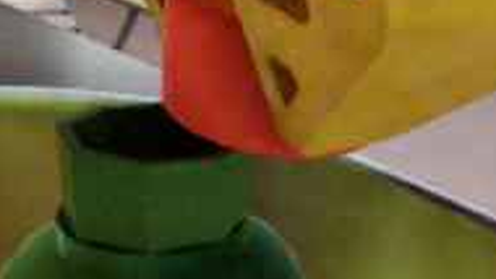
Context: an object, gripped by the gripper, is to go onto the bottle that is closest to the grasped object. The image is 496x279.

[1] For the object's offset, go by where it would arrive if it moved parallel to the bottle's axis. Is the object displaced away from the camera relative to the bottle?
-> Yes

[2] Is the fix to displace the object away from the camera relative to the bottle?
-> No

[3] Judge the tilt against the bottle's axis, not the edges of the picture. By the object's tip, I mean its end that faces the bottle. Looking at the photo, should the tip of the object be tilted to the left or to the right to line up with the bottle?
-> To the right.

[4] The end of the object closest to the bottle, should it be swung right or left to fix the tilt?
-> It should be swung right.
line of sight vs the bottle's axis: 70°
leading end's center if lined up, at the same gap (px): x=157, y=109
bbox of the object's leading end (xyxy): [161, 69, 378, 161]
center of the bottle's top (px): x=157, y=129
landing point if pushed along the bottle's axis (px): x=274, y=129
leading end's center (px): x=275, y=110

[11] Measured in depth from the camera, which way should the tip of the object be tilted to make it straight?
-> Toward the camera

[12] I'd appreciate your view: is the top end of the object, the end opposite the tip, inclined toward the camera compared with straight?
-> Yes
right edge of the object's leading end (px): x=377, y=121
